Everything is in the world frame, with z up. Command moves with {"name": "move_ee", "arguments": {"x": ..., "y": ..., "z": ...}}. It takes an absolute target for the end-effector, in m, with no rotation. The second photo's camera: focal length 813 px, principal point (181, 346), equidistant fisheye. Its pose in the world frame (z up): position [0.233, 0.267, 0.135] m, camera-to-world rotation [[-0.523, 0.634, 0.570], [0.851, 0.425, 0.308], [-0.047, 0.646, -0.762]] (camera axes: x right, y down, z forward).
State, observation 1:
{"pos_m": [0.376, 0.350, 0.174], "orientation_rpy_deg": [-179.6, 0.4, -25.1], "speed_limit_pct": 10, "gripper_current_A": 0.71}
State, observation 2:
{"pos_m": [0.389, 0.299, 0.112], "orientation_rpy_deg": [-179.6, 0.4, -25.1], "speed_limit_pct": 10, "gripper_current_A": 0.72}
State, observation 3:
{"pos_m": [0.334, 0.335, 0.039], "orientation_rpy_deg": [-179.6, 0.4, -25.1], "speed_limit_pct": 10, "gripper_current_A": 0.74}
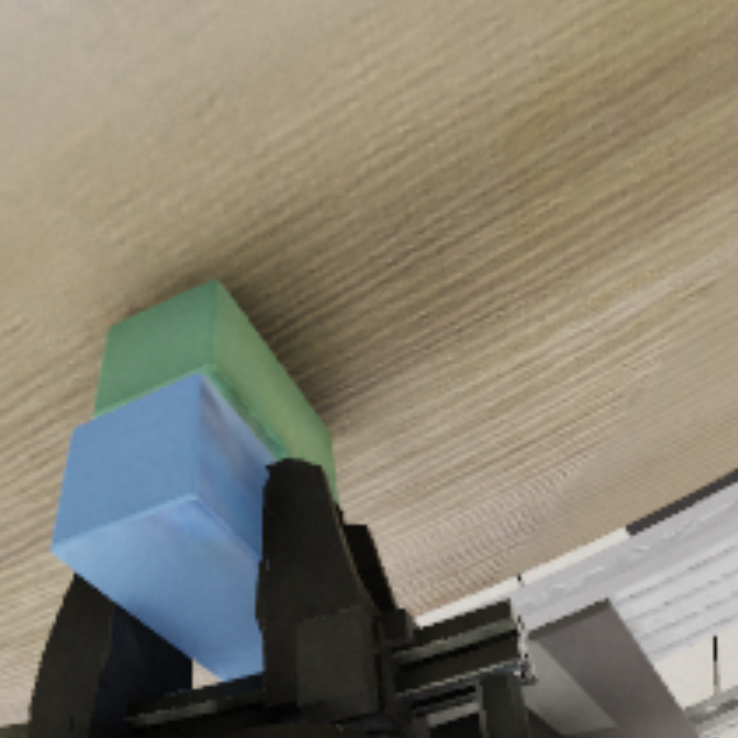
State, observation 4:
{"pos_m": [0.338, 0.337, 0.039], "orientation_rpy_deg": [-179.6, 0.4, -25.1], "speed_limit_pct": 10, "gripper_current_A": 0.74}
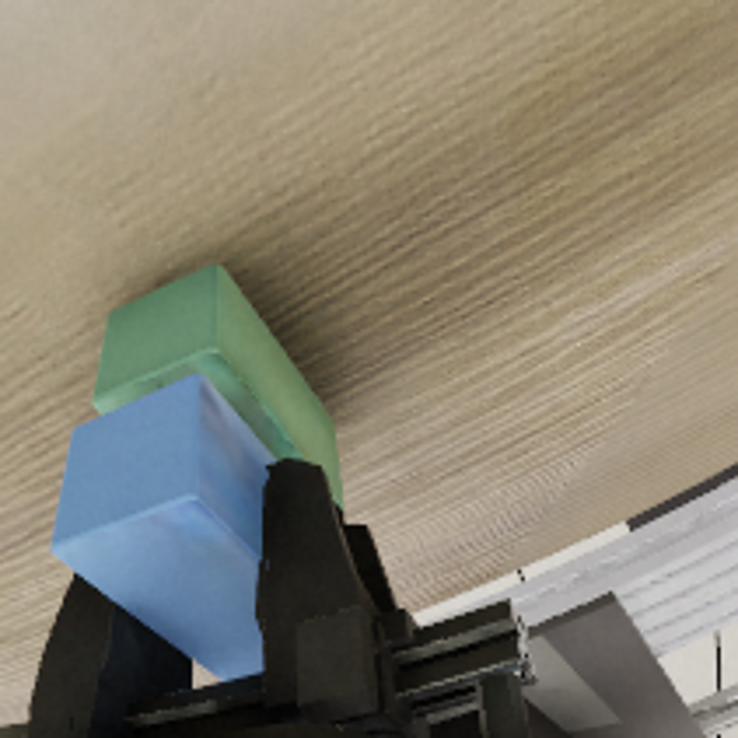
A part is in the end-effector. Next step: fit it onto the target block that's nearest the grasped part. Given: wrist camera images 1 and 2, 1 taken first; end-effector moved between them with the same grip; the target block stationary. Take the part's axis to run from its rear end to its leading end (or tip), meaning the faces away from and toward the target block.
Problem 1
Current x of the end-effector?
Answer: 0.338 m
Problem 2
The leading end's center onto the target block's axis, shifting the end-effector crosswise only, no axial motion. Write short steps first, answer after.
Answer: Now at [0.338, 0.337, 0.039]
Move by [0.003, 0.003, 0.000]
x: 0.338 + 0.003 = 0.341
y: 0.337 + 0.003 = 0.340
z: 0.039 + 0.000 = 0.039
=> {"name": "move_ee", "arguments": {"x": 0.341, "y": 0.340, "z": 0.039}}
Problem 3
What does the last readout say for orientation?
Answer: [-179.6, 0.4, -25.1]
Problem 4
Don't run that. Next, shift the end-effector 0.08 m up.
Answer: {"name": "move_ee", "arguments": {"x": 0.338, "y": 0.337, "z": 0.119}}
